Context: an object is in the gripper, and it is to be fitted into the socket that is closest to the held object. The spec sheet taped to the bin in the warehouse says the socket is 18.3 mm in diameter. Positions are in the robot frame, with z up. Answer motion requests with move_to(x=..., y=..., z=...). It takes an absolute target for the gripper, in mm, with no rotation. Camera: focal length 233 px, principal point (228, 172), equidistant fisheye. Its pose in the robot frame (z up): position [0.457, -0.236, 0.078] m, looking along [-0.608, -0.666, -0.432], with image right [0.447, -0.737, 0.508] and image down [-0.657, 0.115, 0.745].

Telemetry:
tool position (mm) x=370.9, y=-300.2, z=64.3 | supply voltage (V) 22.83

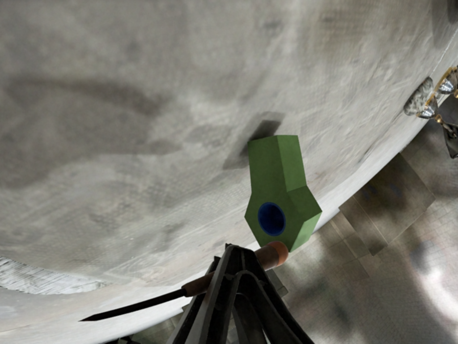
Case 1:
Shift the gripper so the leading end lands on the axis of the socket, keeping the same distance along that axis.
move_to(x=371.7, y=-300.2, z=45.5)
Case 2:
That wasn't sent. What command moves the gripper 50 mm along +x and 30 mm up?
move_to(x=420.9, y=-300.2, z=94.3)
